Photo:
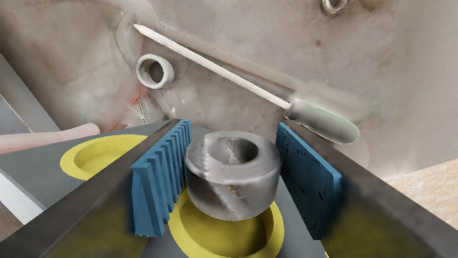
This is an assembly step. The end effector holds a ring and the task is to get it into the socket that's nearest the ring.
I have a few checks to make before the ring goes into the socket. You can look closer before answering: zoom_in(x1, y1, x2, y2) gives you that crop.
zoom_in(120, 98, 280, 258)
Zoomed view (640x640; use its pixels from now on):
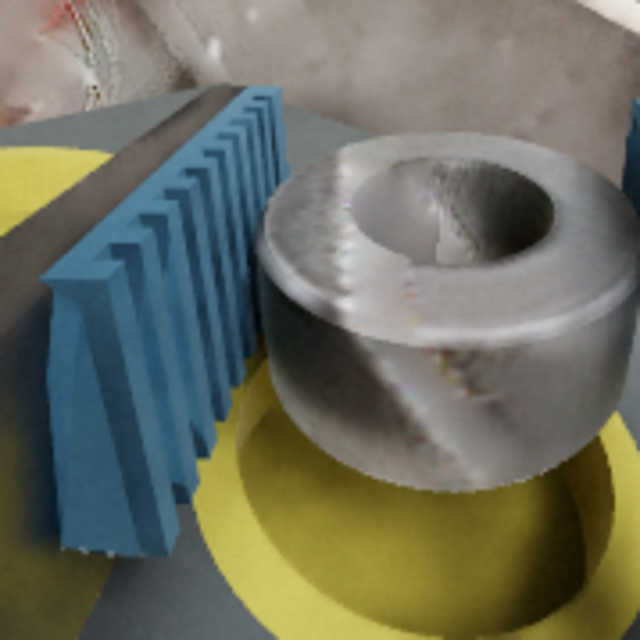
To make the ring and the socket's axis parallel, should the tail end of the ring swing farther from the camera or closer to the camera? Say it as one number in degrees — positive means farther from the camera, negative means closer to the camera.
6
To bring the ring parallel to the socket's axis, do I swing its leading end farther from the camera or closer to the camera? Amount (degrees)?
Closer, 6°
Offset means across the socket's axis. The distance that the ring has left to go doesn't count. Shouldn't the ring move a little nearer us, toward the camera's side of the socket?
Yes
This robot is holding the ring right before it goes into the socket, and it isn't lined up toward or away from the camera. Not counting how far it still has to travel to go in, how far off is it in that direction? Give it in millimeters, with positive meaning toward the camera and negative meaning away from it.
-6.7 mm
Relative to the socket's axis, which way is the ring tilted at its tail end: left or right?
Left
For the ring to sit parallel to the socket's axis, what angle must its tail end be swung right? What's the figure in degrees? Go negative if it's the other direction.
11
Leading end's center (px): (447, 329)
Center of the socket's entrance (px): (430, 423)
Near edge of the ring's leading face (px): (405, 491)
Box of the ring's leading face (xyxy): [269, 234, 626, 496]
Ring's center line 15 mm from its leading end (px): (451, 225)
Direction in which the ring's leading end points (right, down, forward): [-0.02, 0.93, 0.38]
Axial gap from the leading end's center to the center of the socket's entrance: 8.2 mm
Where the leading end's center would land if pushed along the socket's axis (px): (433, 381)
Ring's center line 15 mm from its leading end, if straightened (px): (476, 223)
